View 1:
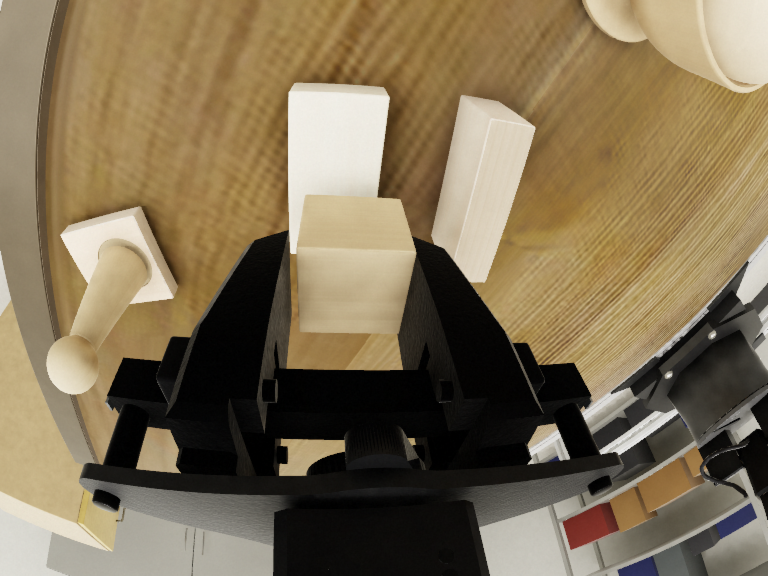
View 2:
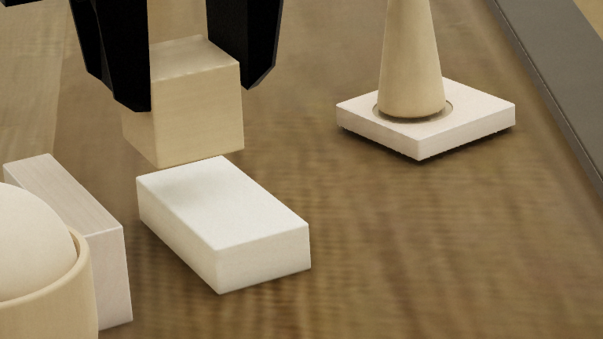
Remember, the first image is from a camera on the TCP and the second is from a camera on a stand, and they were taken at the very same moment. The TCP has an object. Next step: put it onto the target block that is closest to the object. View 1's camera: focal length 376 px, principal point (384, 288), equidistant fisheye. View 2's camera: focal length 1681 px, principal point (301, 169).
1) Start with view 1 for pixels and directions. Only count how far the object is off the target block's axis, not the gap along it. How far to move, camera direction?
11.0 mm toward the camera.

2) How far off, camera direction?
11.0 mm too far from the camera.

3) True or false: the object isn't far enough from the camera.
False

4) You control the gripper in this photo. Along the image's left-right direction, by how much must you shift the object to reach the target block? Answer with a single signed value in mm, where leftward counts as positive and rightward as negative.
+4.7 mm
